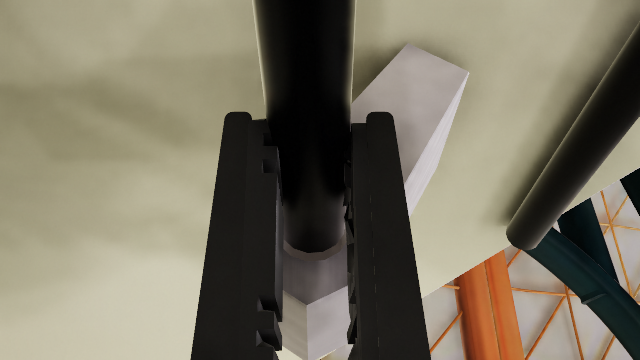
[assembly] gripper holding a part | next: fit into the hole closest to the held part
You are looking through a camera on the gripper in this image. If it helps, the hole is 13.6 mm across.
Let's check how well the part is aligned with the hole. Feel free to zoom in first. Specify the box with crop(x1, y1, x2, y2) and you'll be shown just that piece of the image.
crop(140, 50, 450, 360)
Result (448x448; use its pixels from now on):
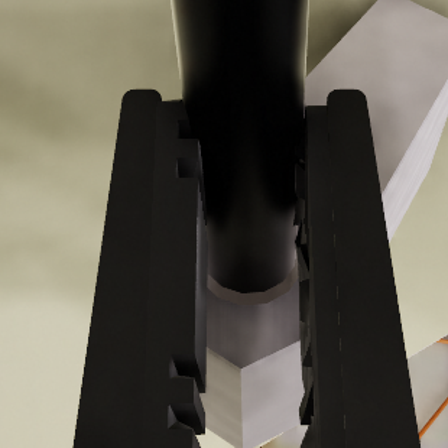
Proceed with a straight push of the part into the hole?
No. Swing the part's back end 5.5° nearer to the camera, pivoting on its leading end. Then push it straight in.
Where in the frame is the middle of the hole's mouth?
(249, 254)
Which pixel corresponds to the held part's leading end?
(249, 251)
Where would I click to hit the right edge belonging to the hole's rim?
(304, 254)
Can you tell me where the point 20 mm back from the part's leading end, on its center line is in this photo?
(245, 146)
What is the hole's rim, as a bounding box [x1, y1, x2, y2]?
[194, 206, 303, 305]
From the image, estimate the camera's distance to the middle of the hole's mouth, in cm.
10.2 cm
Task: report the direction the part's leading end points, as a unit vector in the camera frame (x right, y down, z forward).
[0.01, 0.60, 0.80]
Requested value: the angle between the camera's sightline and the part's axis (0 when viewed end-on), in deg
32.3°
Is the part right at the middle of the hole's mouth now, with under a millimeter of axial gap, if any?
Yes
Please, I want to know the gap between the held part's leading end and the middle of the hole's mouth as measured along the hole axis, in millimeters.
1 mm
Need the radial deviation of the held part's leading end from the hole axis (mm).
0 mm
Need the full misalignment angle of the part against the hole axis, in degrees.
5.6°
